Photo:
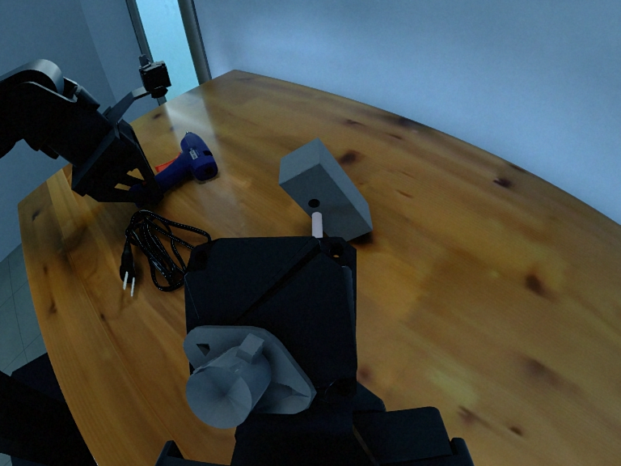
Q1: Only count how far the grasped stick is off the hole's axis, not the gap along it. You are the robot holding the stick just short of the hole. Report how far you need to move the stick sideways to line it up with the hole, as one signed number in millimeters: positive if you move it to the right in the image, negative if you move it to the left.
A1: -2 mm

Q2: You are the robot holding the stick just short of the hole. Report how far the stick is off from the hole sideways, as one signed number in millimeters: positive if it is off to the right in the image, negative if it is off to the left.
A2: +2 mm

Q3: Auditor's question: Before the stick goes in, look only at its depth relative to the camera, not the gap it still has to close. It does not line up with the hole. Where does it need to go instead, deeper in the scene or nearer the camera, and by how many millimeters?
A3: Nearer the camera, 6 mm

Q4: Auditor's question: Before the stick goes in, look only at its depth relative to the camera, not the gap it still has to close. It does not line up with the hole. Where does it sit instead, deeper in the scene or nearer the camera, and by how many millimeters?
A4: Deeper in the scene, 6 mm

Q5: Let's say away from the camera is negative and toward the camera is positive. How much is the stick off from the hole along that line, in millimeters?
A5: -6 mm

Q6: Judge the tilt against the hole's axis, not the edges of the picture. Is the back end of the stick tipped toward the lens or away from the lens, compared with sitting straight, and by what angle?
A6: Away from the lens, 6.7°

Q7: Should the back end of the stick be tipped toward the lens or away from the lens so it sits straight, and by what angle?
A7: Toward the lens, 6.7°
